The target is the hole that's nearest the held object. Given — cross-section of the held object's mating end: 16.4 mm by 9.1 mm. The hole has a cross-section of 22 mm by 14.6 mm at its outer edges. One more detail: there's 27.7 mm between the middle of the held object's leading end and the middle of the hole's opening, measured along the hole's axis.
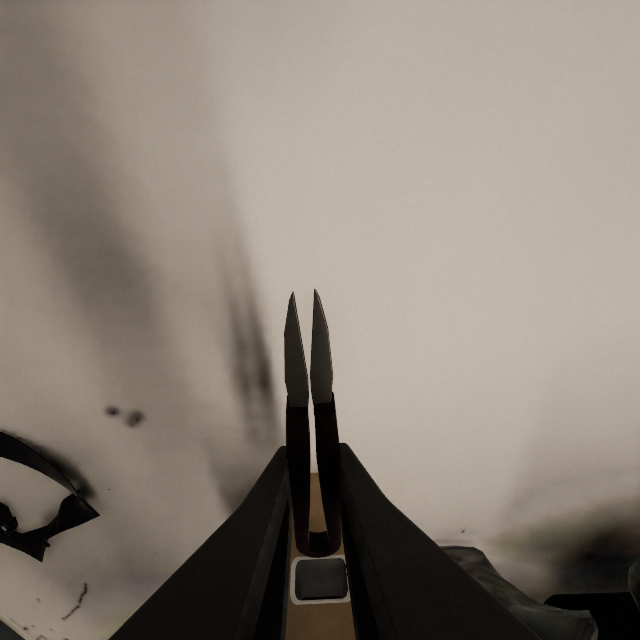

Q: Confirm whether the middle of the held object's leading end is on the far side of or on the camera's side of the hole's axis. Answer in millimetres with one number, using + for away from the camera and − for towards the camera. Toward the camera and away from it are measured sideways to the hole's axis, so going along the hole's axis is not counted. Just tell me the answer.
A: -2
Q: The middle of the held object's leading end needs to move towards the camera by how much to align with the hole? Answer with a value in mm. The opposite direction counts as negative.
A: -2
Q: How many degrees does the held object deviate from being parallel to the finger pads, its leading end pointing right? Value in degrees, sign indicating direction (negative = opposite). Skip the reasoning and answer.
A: 0
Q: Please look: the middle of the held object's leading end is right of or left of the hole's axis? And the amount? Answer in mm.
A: 0 mm
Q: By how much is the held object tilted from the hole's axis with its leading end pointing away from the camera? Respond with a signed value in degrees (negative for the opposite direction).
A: 1
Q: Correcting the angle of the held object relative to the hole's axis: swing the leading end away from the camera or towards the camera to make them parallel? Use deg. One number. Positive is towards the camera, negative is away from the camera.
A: 1
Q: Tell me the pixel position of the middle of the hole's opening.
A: [321, 578]
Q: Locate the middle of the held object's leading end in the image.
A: [319, 547]
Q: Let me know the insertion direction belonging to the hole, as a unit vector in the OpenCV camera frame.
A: [0.02, 0.88, 0.48]
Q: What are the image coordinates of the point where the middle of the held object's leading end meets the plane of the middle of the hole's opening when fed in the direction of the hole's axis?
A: [320, 583]
